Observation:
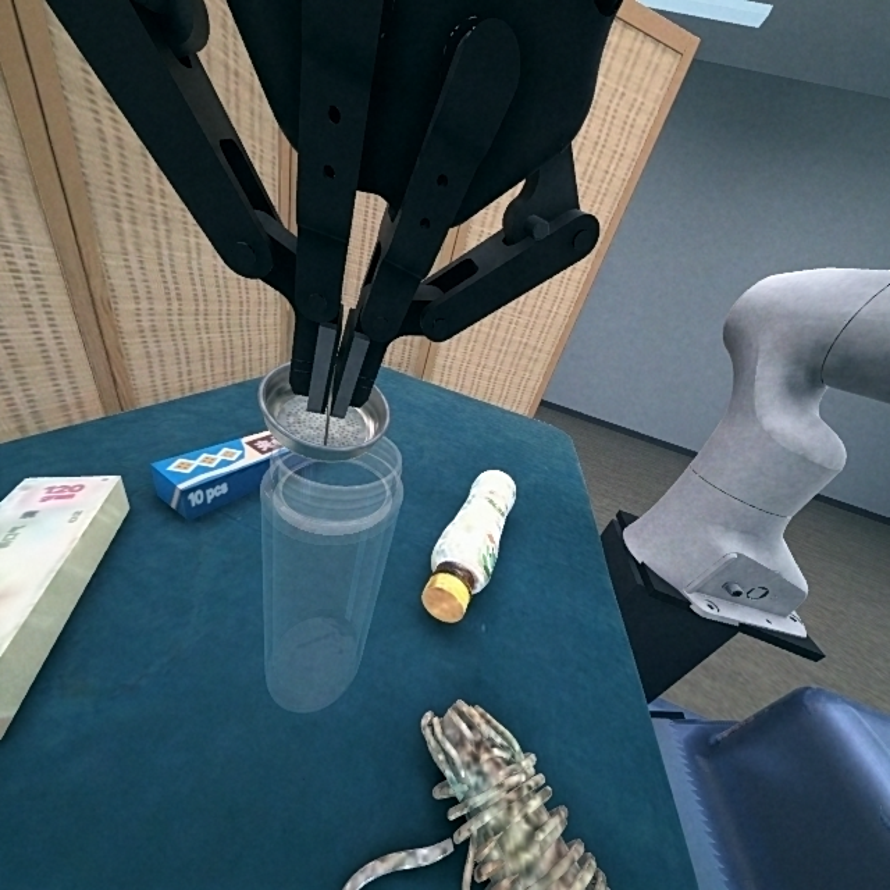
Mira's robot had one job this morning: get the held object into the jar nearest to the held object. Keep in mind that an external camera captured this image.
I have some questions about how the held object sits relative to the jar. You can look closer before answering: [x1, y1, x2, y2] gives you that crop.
[180, 280, 510, 610]
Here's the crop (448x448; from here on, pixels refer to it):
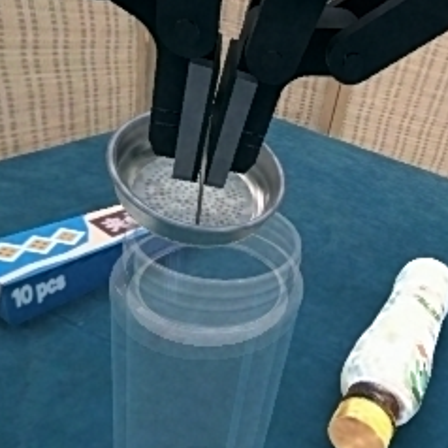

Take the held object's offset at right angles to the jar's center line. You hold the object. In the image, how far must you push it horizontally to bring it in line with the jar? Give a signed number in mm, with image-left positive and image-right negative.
-8.7 mm

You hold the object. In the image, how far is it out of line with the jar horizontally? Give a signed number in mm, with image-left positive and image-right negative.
+8.7 mm

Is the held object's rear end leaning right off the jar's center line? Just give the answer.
Yes

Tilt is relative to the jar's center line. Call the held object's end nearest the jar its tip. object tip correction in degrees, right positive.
7

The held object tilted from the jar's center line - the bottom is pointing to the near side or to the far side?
Far side

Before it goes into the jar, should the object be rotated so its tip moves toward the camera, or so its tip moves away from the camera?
It should be rotated so its tip moves toward the camera.
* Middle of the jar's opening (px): (220, 230)
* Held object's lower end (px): (196, 196)
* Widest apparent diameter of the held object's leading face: 141 px
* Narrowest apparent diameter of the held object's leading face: 96 px
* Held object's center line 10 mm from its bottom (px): (202, 175)
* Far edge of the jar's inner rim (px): (222, 195)
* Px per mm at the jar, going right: 3.0
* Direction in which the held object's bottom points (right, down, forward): [-0.44, 0.61, 0.66]
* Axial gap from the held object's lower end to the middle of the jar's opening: 12.6 mm
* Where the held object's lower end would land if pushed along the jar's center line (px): (193, 228)
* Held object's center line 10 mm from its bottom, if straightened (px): (199, 168)
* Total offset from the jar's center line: 8.7 mm
